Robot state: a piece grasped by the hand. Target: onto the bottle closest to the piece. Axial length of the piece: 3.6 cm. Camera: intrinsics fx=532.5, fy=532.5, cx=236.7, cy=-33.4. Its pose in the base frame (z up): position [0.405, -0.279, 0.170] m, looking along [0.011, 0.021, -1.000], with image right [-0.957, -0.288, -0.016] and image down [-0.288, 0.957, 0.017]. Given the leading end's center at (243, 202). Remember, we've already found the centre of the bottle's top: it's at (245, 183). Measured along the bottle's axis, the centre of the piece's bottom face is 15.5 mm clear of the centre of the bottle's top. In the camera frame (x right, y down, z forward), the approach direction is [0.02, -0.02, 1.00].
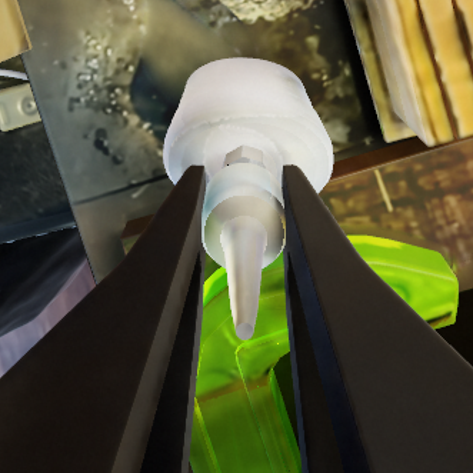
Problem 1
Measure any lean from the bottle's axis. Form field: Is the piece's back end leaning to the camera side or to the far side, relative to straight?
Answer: The back end leans 2° to the far side.
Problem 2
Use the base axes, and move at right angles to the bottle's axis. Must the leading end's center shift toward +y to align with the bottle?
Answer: yes
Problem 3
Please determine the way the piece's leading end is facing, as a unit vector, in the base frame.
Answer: [0.02, -0.03, -1.00]
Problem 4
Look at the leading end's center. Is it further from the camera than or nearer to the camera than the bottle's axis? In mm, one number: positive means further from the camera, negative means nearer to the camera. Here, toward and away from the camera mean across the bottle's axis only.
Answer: -2.7
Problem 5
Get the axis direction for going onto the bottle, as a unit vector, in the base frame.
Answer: [0.00, 0.00, -1.00]
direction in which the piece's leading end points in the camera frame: [0.01, -0.05, 1.00]
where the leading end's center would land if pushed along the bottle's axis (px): (244, 171)
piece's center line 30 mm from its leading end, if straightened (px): (242, 297)
